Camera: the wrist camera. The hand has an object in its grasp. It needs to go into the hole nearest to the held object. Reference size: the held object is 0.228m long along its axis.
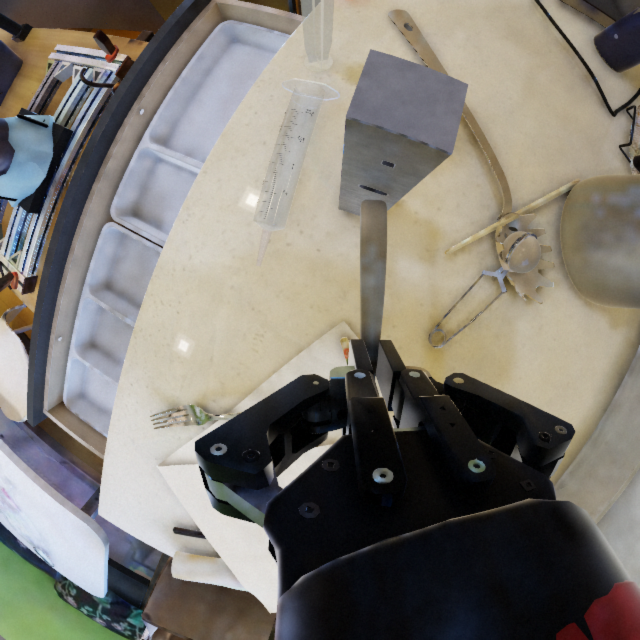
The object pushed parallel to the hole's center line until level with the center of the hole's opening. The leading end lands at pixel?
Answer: (377, 187)

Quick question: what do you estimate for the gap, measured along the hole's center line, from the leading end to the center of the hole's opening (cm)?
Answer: 0.7

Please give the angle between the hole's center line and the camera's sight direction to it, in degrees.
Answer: 76

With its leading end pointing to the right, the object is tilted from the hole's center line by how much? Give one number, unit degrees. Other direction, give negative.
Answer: -16

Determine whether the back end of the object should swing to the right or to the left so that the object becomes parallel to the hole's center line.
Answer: Left

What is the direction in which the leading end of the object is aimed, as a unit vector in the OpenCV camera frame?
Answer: [0.03, -1.00, -0.09]

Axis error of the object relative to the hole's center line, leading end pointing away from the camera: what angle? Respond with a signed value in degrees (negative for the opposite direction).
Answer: 5

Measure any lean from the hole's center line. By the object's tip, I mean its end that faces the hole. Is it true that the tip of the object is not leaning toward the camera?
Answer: Yes

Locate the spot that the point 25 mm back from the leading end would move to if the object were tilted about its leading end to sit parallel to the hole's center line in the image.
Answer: (360, 242)

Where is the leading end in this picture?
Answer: (373, 200)

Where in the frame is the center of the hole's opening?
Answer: (373, 190)

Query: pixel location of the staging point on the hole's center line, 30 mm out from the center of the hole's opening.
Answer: (358, 238)

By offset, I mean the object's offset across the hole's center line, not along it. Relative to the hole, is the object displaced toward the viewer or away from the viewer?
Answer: Toward the viewer

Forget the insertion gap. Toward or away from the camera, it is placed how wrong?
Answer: Too much toward the camera
